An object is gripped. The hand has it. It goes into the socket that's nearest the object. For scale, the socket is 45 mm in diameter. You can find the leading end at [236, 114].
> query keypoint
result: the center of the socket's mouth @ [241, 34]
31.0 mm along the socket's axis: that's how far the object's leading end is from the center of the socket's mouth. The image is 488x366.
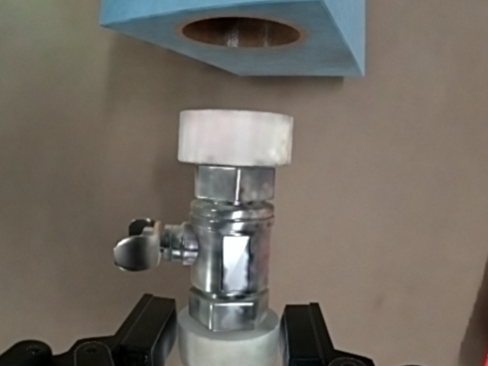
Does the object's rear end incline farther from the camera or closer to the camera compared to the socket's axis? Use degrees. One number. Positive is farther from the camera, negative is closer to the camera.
-1
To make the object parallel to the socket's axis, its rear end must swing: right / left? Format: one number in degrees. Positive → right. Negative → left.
1
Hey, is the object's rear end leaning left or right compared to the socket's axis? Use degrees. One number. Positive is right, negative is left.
-1
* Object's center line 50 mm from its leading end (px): [231, 241]
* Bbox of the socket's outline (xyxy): [181, 16, 300, 47]
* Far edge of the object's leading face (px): [236, 118]
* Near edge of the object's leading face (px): [236, 109]
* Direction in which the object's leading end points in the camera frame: [0.05, -0.99, -0.14]
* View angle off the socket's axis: 75°
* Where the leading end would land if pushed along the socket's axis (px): [240, 36]
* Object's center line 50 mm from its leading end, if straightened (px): [232, 240]
